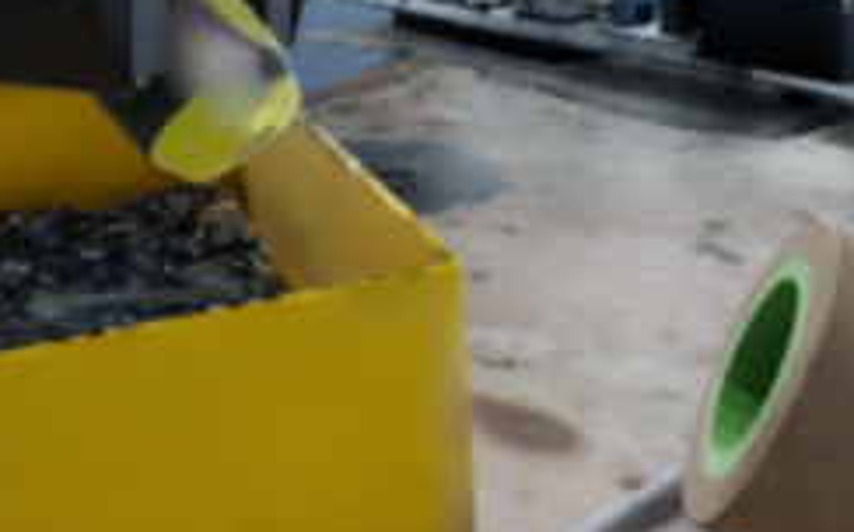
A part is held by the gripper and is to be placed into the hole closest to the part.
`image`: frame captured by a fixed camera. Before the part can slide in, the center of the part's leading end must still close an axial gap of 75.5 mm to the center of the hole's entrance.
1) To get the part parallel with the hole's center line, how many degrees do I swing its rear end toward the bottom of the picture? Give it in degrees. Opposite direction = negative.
23
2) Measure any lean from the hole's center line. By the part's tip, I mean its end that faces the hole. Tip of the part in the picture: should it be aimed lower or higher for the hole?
higher
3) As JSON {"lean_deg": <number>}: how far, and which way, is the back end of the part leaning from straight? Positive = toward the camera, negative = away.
{"lean_deg": -2}
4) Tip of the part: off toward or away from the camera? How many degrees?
Toward, 2°
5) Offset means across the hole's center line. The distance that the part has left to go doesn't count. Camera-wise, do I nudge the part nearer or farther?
nearer
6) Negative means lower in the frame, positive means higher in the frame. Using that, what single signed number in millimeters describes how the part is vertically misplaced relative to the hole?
-1.9 mm
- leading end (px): [253, 144]
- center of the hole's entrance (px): [753, 364]
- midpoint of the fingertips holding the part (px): [139, 51]
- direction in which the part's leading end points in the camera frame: [0.67, 0.73, -0.08]
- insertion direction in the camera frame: [0.90, 0.43, 0.01]
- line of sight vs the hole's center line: 75°
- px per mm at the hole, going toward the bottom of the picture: 7.4
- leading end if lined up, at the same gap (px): [253, 129]
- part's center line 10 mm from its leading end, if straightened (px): [188, 113]
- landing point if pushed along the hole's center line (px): [742, 374]
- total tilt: 23°
